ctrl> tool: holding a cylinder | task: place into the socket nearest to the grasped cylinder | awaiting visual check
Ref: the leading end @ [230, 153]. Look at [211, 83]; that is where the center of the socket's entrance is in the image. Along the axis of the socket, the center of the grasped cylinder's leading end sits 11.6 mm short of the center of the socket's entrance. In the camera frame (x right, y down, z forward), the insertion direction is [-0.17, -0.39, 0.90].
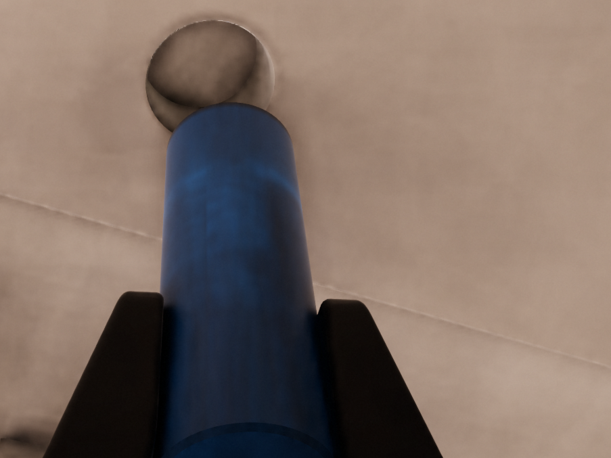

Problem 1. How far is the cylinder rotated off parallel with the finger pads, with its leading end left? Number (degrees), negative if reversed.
0.4

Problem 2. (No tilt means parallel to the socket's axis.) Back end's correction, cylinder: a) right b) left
a

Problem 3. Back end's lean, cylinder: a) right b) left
b

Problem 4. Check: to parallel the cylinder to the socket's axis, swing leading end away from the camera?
yes

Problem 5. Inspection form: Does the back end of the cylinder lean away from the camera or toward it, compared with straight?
The back end leans 8.7° away from the camera.

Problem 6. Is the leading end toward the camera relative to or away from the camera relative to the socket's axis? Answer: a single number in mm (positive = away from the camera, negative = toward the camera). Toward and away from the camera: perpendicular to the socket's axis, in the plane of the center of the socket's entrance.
5.3

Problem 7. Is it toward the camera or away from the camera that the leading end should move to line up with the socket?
toward

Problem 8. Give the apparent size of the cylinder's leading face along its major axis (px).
127 px

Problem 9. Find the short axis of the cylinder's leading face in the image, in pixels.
103 px

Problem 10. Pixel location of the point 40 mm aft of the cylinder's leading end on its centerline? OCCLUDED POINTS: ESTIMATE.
[242, 405]

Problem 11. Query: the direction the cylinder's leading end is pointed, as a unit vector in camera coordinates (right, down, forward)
[-0.05, -0.57, 0.82]

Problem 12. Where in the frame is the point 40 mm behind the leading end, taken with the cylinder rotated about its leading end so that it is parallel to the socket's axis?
[296, 336]

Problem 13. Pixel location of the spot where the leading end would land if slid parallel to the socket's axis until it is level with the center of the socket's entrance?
[217, 119]
